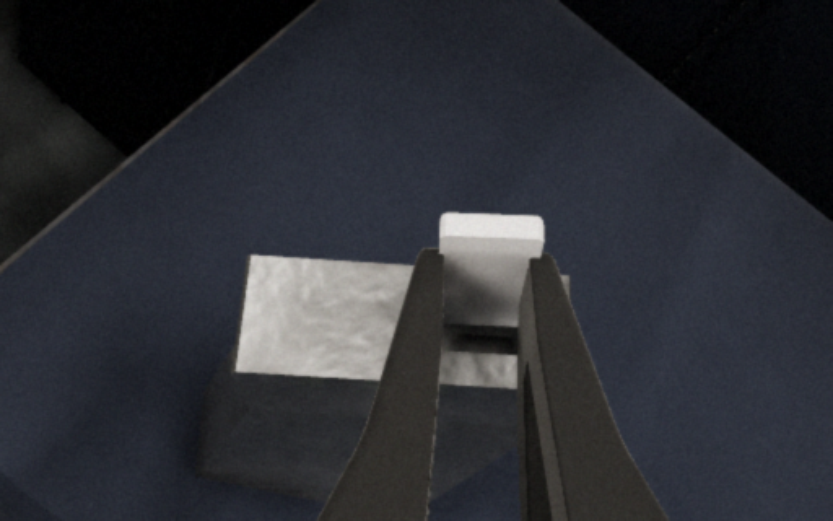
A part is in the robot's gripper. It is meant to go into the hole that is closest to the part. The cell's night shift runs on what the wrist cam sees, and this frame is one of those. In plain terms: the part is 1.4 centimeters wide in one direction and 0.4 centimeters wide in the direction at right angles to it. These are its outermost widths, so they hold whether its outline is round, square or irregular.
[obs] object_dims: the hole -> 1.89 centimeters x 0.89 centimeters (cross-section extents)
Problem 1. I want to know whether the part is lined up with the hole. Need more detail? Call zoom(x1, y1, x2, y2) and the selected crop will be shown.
zoom(350, 170, 580, 400)
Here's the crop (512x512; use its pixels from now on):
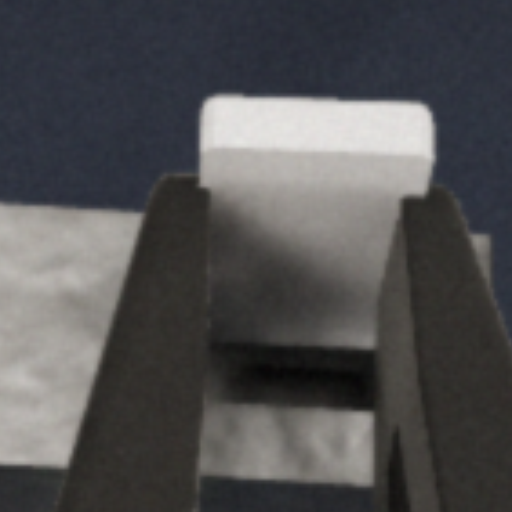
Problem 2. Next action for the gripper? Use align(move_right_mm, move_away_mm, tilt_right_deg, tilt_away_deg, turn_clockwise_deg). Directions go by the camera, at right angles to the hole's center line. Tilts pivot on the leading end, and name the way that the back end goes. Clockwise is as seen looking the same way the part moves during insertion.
align(-0.5, -1.7, 5, -4, 0)
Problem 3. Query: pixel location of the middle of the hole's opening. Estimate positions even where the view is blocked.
[274, 348]
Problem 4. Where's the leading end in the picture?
[290, 320]
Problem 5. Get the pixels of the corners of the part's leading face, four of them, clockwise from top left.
[195, 292], [386, 299], [387, 349], [193, 341]
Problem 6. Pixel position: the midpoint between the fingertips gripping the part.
[297, 218]
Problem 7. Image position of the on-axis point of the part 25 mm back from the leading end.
[314, 147]
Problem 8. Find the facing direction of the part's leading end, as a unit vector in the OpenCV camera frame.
[0.00, 0.48, 0.88]
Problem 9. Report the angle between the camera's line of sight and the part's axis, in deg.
26°
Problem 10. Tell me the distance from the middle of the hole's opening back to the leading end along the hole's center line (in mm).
2.1 mm
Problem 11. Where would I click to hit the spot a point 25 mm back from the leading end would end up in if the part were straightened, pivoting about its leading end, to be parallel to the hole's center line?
[339, 180]
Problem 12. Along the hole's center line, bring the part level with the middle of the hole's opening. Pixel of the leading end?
[287, 330]
